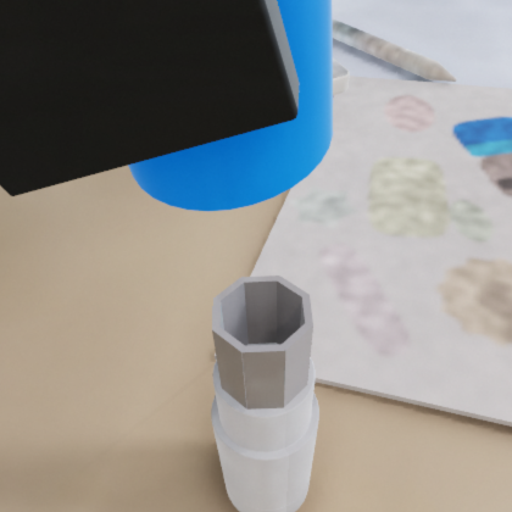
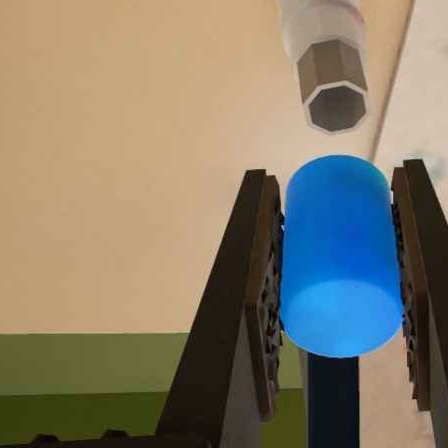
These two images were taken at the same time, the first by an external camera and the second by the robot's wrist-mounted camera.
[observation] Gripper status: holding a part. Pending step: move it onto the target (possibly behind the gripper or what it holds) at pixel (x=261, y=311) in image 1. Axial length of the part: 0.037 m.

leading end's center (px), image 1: (229, 140)
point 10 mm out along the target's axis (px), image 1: (260, 271)
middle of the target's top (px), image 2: (337, 109)
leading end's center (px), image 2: (338, 196)
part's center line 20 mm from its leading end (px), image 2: (340, 257)
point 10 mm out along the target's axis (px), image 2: (341, 133)
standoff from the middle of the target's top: 3.49 cm
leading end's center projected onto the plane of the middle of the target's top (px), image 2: (322, 102)
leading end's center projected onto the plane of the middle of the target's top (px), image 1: (244, 327)
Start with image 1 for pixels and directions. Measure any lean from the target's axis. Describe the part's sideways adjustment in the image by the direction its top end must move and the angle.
Right, 7°
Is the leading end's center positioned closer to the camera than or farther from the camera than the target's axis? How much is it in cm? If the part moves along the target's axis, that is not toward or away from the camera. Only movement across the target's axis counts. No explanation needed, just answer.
0.33 cm closer
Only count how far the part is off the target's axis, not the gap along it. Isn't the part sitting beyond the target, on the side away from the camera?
No
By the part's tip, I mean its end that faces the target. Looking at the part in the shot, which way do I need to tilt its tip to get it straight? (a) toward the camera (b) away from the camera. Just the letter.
a
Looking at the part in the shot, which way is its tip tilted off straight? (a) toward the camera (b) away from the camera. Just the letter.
b
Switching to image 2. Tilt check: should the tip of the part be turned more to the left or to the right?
left
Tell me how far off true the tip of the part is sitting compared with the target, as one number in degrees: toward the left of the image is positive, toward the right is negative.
-4°
